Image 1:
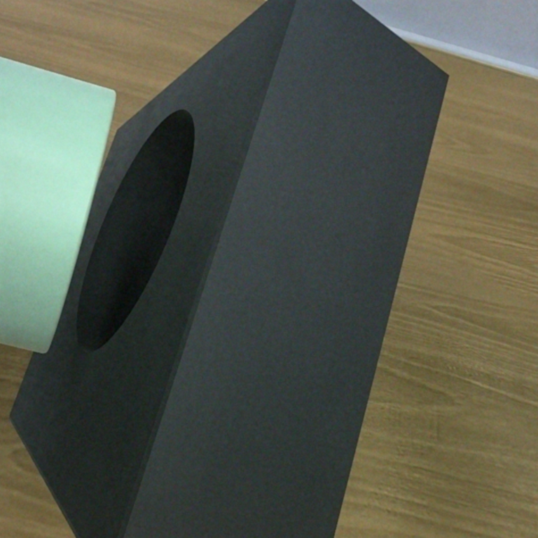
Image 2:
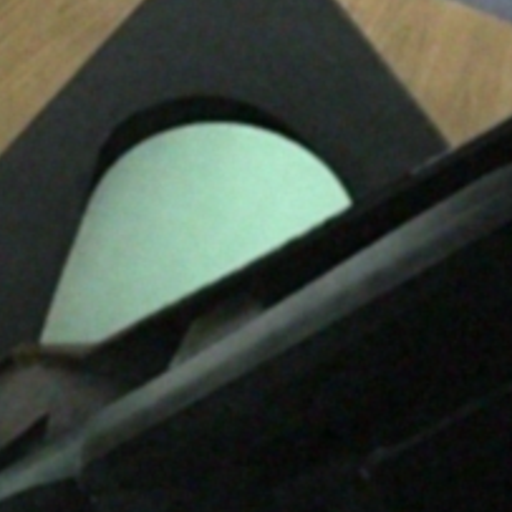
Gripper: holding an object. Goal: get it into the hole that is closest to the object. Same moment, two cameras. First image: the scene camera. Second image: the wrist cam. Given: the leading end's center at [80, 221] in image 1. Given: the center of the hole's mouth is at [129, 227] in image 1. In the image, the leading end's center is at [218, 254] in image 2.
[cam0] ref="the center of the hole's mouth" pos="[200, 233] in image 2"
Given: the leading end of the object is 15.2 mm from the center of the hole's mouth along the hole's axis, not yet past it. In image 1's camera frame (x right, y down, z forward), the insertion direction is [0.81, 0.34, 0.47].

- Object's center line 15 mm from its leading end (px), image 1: [26, 207]
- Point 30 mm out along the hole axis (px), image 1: [33, 188]
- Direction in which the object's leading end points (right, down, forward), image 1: [0.90, 0.24, 0.36]
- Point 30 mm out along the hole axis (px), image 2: [190, 272]
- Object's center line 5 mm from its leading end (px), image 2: [216, 264]
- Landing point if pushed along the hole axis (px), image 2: [221, 236]
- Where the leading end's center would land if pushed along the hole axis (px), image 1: [128, 240]
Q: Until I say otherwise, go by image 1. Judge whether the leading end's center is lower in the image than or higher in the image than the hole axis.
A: Lower
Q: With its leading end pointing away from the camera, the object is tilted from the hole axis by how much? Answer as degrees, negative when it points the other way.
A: -7
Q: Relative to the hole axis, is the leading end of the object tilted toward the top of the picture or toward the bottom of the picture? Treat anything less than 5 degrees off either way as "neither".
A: Up
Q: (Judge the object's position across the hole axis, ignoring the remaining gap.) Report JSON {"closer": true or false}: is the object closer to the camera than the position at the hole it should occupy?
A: {"closer": true}
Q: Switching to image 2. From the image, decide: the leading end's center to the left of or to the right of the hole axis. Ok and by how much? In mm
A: 6 mm right
